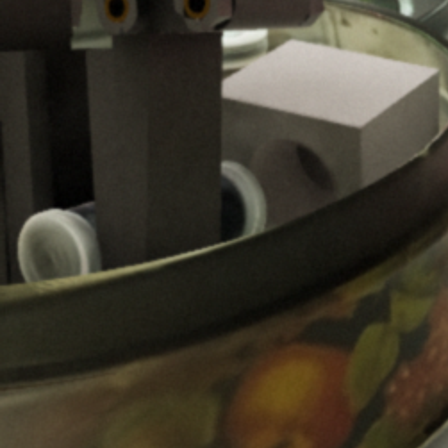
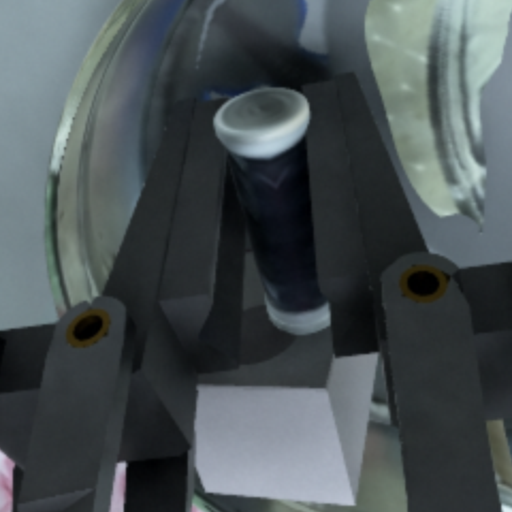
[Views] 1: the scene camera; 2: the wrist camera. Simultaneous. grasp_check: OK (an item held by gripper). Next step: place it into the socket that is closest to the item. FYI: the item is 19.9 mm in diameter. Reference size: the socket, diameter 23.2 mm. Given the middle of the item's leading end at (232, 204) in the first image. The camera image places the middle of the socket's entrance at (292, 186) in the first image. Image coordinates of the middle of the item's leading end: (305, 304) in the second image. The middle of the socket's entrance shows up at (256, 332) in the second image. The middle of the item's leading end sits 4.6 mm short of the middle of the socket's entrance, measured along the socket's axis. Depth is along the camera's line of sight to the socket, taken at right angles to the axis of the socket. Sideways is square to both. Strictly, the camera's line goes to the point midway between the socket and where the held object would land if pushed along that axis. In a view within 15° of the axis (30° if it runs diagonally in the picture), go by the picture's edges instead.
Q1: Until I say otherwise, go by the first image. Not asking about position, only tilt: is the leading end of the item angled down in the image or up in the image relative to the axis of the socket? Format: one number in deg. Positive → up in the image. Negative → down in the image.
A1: -12

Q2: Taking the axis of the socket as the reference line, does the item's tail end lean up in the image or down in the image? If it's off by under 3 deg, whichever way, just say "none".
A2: up

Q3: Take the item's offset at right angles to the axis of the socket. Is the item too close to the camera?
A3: No.

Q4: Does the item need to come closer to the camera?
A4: Yes.

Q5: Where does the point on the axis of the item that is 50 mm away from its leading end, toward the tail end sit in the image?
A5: (80, 251)

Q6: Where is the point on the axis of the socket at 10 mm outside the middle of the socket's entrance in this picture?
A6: (268, 204)

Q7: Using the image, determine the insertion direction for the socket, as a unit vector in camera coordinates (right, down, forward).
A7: [0.44, -0.39, 0.81]

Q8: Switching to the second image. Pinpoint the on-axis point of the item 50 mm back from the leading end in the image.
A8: (267, 143)

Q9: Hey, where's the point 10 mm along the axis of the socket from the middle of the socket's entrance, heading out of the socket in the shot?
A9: (247, 301)

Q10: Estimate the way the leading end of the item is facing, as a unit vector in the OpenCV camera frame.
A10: [0.17, 0.81, 0.57]

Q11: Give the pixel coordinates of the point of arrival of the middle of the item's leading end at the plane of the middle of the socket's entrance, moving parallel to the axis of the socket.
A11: (309, 318)

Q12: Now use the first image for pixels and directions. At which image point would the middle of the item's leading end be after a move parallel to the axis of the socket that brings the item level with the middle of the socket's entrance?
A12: (243, 196)

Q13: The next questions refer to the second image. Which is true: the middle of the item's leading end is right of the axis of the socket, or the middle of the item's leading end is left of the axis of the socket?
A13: right

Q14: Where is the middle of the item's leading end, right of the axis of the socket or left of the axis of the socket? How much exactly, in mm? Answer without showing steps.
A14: right, 14 mm
